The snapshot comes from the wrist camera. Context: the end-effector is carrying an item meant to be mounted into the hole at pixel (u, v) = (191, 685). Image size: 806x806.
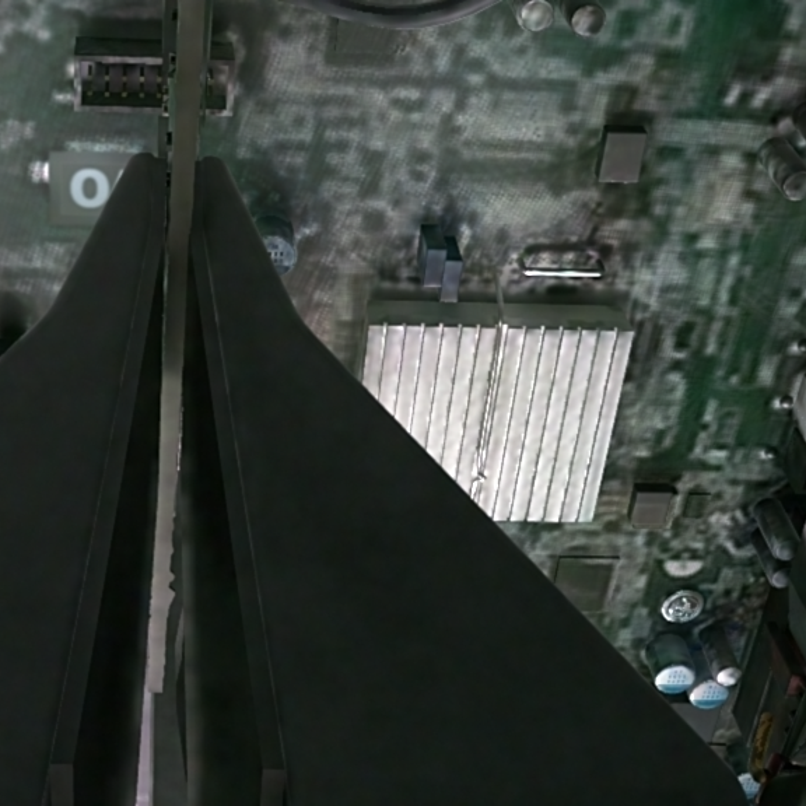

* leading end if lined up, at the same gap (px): [196, 584]
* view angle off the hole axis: 46°

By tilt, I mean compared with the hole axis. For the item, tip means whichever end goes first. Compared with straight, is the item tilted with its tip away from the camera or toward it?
It's tilted with its tip away from the camera.

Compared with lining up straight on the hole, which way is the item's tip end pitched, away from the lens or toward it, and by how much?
Away from the lens, 19°
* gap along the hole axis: 16 mm
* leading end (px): [156, 574]
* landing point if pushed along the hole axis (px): [152, 675]

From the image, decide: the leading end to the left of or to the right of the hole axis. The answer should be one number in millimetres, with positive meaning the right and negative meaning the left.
-5

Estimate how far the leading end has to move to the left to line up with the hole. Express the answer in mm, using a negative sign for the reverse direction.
-5
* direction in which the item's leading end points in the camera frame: [-0.07, 0.60, 0.79]

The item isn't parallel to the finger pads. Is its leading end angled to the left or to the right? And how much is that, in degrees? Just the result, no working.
left, 1°
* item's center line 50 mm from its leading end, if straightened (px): [169, 192]

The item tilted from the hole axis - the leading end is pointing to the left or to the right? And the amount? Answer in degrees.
left, 1°

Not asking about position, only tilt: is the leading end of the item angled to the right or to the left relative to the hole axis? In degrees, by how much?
left, 1°

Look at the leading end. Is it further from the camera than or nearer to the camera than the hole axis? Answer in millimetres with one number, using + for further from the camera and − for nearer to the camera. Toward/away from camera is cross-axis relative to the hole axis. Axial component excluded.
1
